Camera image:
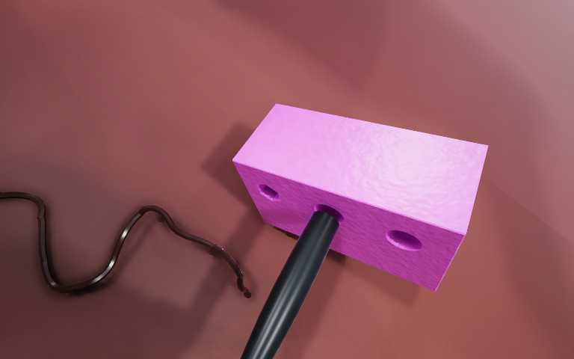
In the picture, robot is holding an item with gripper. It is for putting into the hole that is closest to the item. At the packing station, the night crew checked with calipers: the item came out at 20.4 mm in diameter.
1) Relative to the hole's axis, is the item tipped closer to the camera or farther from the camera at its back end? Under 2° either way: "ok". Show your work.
If it were straight, the item would be seen about 65° from end-on
It's seen about 66° from end-on
Its back end leans 66 - 65 = 1° farther from the camera, so its leading end points closer to the camera
=> ok
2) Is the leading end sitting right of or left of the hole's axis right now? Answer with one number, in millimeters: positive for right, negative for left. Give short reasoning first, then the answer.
Leading end at (326, 219), hole at (328, 214)
Gap along the axis ≈ 3.1 mm
Pushed straight in, it lands at (328, 215)
Its miss has a component of 0.3 px left
Scale that way ≈ 1.52 px/mm
Offset = 0.3 / 1.52 = 0.2 mm
=> -0.2
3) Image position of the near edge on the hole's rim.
(332, 207)
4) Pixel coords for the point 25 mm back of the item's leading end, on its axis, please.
(310, 251)
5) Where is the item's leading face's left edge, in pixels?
(313, 212)
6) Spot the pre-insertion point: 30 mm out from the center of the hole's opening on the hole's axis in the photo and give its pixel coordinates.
(308, 253)
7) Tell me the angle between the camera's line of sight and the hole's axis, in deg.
64
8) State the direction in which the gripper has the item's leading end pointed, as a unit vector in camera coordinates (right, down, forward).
[0.47, -0.76, 0.45]
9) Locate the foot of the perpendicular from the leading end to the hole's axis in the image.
(327, 218)
